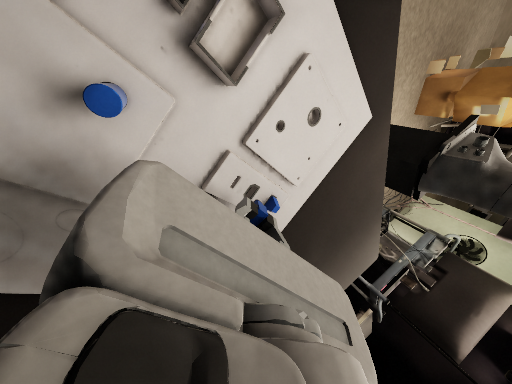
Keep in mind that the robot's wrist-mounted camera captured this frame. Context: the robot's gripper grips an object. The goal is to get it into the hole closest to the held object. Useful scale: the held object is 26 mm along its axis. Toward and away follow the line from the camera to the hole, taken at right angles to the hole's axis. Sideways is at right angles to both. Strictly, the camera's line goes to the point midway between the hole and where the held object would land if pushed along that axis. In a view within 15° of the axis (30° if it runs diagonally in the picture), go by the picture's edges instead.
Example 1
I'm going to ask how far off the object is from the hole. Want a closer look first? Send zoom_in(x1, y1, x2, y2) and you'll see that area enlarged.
zoom_in(200, 160, 300, 260)
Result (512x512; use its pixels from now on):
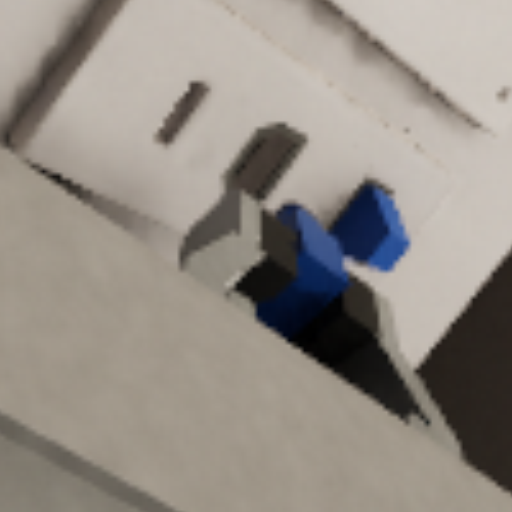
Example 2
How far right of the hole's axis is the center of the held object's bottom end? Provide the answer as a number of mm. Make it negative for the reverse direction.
-7.8
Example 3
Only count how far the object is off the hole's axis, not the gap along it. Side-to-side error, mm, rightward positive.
-7.8 mm
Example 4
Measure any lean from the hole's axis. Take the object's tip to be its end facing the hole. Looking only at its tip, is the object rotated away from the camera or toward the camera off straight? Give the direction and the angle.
Away from the camera, 17°
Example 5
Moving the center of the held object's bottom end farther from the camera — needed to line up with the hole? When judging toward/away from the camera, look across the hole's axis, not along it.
yes
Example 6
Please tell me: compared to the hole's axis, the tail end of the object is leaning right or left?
left
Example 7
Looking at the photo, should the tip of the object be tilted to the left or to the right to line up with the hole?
To the left.
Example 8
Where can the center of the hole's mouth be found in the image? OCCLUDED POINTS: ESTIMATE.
(261, 165)
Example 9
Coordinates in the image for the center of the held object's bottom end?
(277, 232)
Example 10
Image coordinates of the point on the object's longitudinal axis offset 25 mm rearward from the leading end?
(288, 300)
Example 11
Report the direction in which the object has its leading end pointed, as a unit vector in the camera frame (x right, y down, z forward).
[-0.09, -0.45, 0.89]
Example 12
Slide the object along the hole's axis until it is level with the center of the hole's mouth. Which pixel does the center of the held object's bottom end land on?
(225, 175)
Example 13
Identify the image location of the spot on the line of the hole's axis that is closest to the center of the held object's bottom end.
(316, 220)
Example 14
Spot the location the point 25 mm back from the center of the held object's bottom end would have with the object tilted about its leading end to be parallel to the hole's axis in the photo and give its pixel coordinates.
(338, 298)
